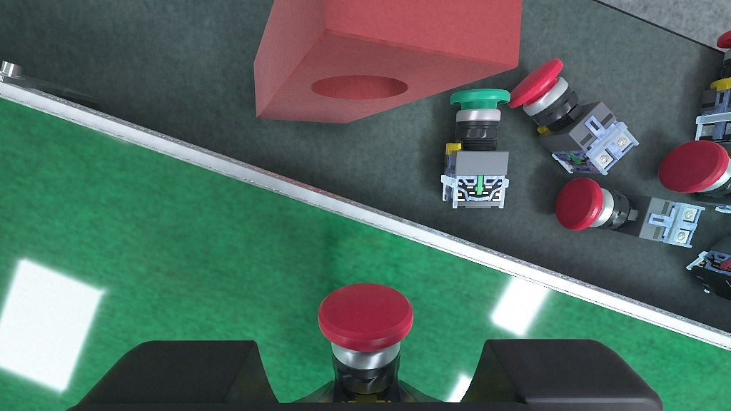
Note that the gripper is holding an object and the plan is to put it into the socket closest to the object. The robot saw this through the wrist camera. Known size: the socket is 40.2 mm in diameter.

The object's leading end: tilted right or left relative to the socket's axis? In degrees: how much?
0 deg
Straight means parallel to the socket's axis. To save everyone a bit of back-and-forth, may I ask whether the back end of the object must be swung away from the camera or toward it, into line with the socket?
Toward
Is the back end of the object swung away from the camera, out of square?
Yes
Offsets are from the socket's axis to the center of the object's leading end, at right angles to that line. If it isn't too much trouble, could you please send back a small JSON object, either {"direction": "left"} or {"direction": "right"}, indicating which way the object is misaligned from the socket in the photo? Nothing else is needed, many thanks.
{"direction": "right"}
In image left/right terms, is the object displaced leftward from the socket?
No
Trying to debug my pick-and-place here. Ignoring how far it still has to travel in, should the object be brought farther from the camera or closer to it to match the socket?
Farther
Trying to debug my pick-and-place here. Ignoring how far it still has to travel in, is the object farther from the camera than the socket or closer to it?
Closer
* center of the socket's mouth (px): [359, 89]
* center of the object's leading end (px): [365, 301]
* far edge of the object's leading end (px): [365, 280]
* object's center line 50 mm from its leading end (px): [366, 399]
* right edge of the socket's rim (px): [407, 89]
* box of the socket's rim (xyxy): [310, 75, 408, 99]
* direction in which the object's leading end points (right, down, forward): [-0.01, -0.97, -0.25]
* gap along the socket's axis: 86.6 mm
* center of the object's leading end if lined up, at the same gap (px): [360, 288]
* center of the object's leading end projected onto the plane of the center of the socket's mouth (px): [364, 80]
